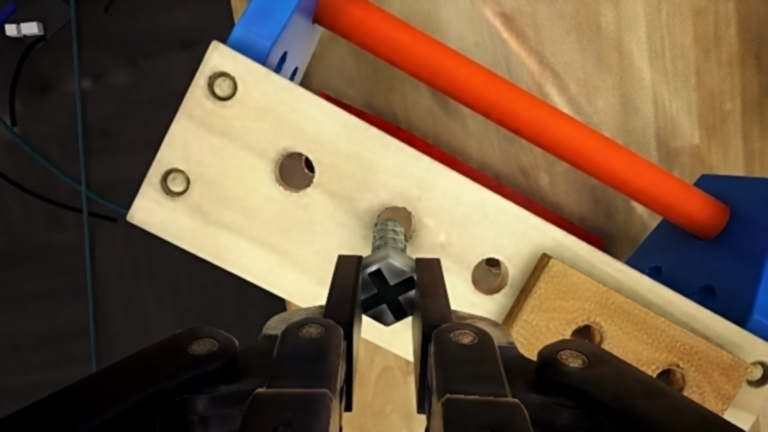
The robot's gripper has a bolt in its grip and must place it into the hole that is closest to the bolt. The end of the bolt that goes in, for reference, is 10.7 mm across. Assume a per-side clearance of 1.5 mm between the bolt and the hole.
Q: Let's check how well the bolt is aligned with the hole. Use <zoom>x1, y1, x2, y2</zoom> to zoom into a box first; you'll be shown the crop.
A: <zoom>330, 190, 440, 300</zoom>
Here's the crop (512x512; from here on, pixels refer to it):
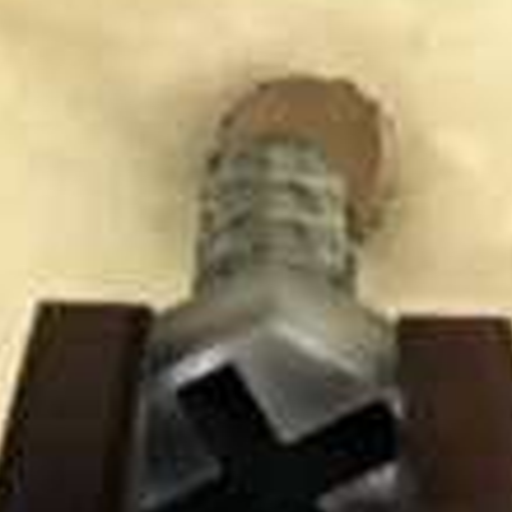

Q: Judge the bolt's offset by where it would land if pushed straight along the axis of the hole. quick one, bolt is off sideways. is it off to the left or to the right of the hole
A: to the left

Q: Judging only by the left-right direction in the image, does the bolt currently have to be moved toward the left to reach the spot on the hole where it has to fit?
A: No

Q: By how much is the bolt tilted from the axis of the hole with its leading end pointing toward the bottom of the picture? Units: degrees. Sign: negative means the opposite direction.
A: -11.2

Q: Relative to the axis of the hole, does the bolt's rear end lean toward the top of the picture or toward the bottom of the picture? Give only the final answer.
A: Down
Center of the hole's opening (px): x=305, y=166
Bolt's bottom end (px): x=277, y=173
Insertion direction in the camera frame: [-0.05, -0.13, 0.99]

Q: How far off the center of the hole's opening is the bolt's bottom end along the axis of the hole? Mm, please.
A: Unclear when looking along the axis: about 0 to 17 mm. A side view would help.
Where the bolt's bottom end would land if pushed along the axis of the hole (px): x=274, y=167
